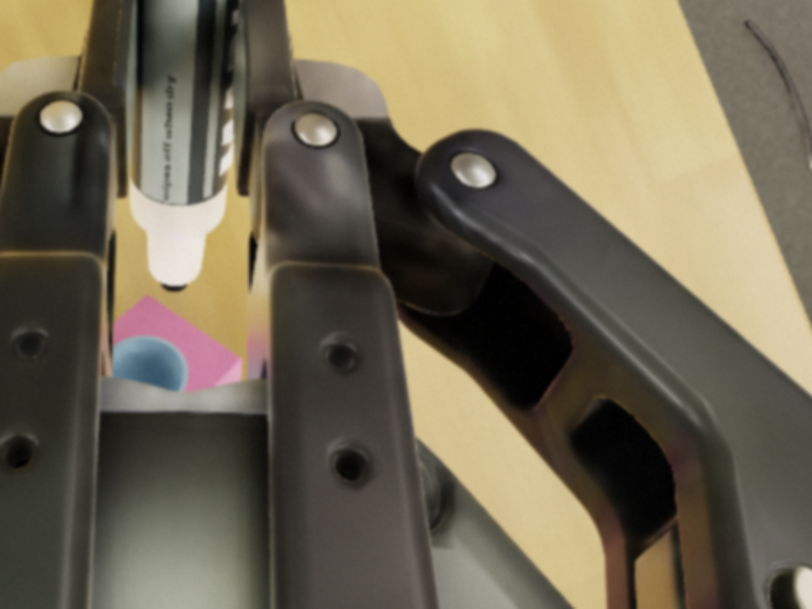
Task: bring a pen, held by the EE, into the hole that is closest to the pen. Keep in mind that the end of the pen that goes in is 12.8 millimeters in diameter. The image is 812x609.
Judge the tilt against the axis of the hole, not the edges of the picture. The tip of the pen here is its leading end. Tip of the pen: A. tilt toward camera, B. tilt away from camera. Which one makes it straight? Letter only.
A
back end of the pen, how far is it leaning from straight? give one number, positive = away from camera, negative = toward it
-4°
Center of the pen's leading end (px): x=173, y=285
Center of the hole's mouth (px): x=142, y=372
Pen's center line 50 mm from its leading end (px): x=183, y=88
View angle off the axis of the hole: 39°
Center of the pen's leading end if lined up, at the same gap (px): x=143, y=284
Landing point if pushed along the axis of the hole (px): x=170, y=372
